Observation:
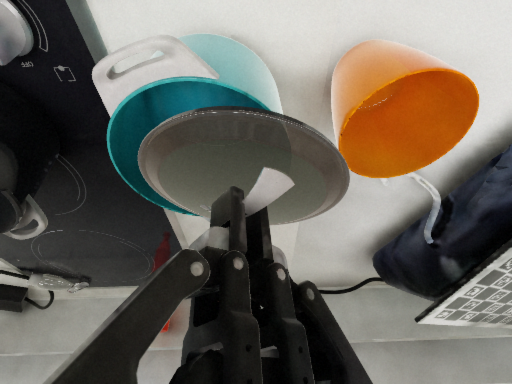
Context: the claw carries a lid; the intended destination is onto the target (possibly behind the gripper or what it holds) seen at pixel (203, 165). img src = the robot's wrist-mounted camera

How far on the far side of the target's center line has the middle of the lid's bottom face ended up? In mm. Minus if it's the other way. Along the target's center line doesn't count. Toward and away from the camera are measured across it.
-11.0
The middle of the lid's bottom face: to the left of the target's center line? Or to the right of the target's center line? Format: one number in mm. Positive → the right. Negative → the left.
25.1
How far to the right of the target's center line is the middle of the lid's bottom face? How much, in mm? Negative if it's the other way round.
25.1
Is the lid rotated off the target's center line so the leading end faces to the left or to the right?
right
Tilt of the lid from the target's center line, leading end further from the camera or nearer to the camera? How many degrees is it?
13° nearer
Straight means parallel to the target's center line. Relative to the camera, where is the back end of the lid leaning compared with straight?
Away from the camera
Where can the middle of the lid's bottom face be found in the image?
(244, 180)
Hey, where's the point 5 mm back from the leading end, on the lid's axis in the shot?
(243, 187)
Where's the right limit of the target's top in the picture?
(289, 172)
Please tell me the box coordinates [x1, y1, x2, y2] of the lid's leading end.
[143, 106, 345, 218]
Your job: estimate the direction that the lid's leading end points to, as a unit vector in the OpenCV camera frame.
[0.09, -0.87, 0.48]
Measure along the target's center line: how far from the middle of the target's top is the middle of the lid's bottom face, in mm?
20.7 mm
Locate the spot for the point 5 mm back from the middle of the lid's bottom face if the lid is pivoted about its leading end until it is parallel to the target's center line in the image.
(244, 186)
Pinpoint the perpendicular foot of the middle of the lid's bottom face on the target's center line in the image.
(199, 189)
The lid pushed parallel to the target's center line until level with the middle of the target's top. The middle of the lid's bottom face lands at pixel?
(244, 156)
